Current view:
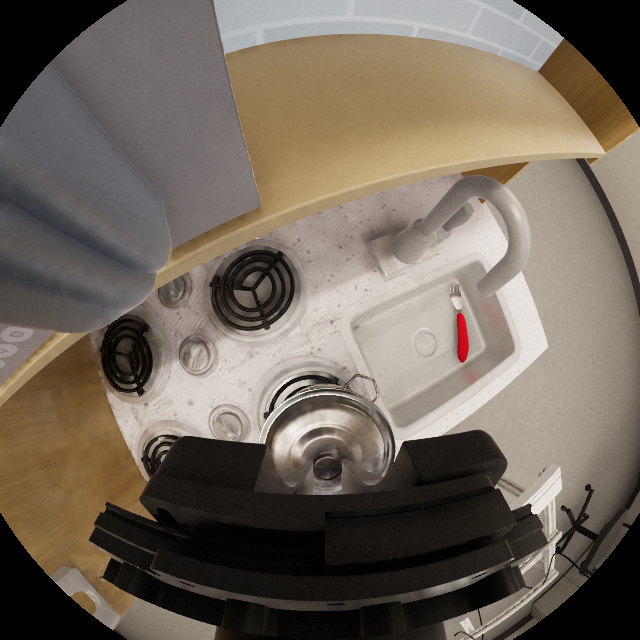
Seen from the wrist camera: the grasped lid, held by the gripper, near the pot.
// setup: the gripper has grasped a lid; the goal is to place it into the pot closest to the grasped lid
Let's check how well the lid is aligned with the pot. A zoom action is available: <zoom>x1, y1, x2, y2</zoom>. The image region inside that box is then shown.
<zoom>250, 320, 500, 570</zoom>
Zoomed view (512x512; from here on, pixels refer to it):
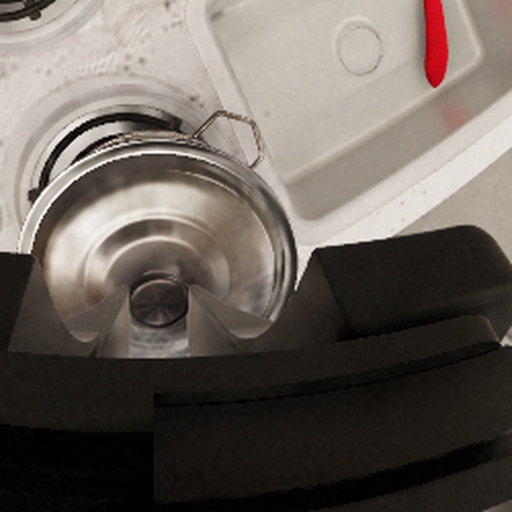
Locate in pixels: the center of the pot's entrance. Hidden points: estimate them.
(153, 227)
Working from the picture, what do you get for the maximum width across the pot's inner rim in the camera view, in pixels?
189 px
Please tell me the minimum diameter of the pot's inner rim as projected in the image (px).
173 px
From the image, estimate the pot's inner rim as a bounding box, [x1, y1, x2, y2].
[57, 134, 246, 309]
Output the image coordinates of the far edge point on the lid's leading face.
(184, 384)
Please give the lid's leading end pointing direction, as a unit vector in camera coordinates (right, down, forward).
[0.02, 0.12, 0.99]
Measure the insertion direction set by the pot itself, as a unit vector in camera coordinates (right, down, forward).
[-0.06, 0.12, 0.99]
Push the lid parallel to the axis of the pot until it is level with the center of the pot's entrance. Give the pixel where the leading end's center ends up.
(141, 199)
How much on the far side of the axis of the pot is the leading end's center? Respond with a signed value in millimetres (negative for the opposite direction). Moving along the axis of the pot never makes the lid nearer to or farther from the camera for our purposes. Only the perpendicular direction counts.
-15.7
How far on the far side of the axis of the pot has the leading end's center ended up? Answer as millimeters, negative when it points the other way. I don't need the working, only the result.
-15.7
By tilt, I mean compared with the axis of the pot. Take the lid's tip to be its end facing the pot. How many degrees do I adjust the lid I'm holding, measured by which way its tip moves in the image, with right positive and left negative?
-4°
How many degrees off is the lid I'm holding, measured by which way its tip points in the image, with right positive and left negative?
4°
